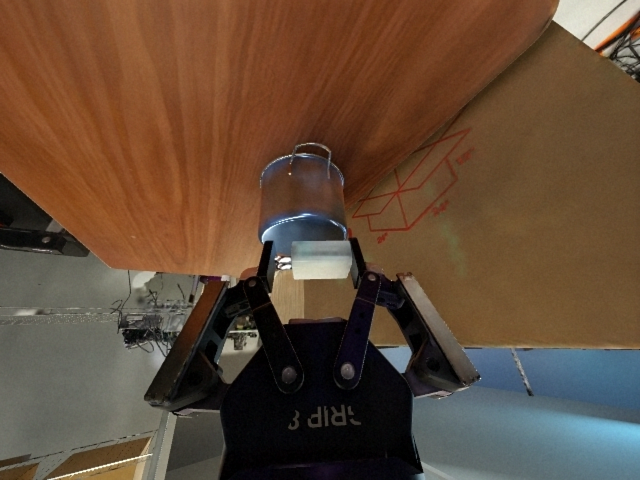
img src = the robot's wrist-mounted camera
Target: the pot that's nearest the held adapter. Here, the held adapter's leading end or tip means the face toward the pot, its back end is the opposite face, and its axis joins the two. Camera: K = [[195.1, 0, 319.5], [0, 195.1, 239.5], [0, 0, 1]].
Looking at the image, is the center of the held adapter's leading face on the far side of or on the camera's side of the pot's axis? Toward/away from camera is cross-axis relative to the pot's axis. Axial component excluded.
Camera's side

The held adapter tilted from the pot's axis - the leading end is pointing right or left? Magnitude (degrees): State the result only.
Right, 1°

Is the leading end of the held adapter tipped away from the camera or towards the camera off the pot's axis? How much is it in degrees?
Away, 7°
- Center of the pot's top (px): [304, 241]
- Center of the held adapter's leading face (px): [320, 249]
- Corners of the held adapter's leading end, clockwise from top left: [292, 239], [348, 239], [343, 257], [294, 257]
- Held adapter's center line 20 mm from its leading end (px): [321, 269]
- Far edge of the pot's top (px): [306, 257]
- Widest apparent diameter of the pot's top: 86 px
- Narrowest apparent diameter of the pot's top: 39 px
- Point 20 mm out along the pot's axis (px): [305, 260]
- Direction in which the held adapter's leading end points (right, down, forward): [-0.04, -0.83, 0.55]
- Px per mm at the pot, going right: 1.0
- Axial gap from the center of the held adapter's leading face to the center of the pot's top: 16 mm
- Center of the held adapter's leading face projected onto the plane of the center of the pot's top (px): [319, 233]
